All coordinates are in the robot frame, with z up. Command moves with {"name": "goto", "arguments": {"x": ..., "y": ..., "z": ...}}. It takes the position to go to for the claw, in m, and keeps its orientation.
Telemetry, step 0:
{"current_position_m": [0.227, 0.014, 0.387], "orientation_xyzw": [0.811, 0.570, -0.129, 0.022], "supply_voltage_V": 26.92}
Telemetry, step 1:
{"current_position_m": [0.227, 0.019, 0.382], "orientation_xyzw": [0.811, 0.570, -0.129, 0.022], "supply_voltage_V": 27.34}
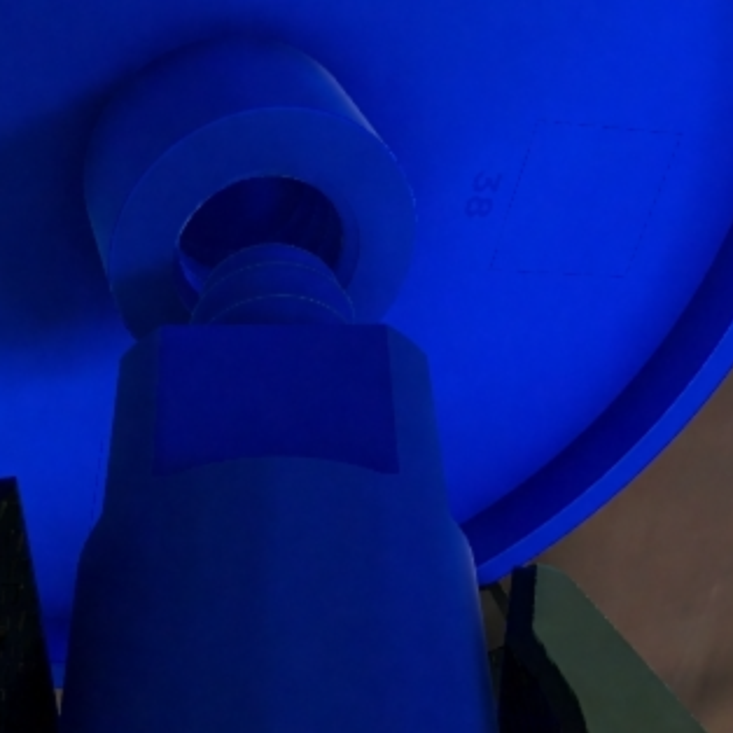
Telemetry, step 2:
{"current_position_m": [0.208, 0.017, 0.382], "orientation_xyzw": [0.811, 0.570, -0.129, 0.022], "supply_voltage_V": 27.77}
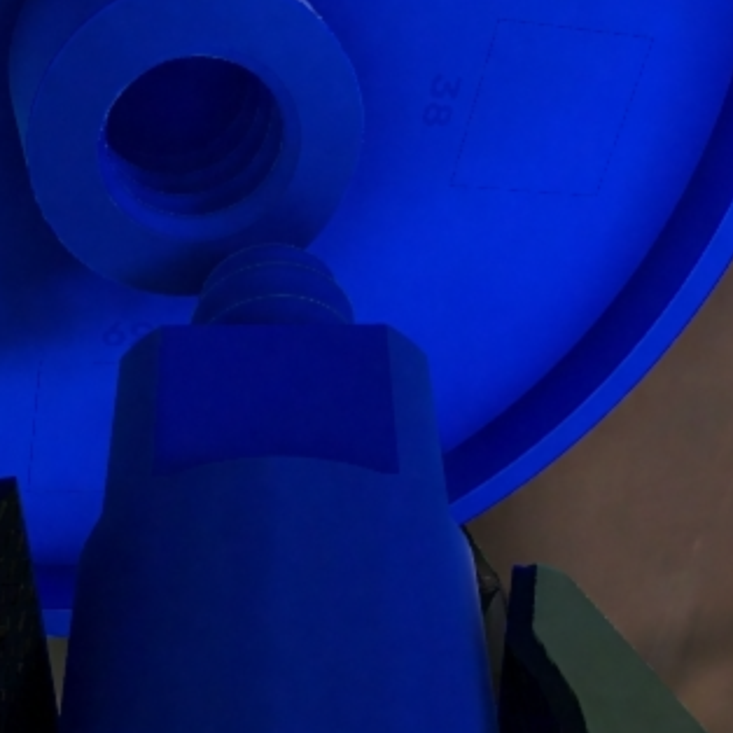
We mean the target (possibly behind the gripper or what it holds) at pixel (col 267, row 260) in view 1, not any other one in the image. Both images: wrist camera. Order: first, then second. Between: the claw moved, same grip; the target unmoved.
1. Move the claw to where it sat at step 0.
{"name": "goto", "arguments": {"x": 0.227, "y": 0.014, "z": 0.387}}
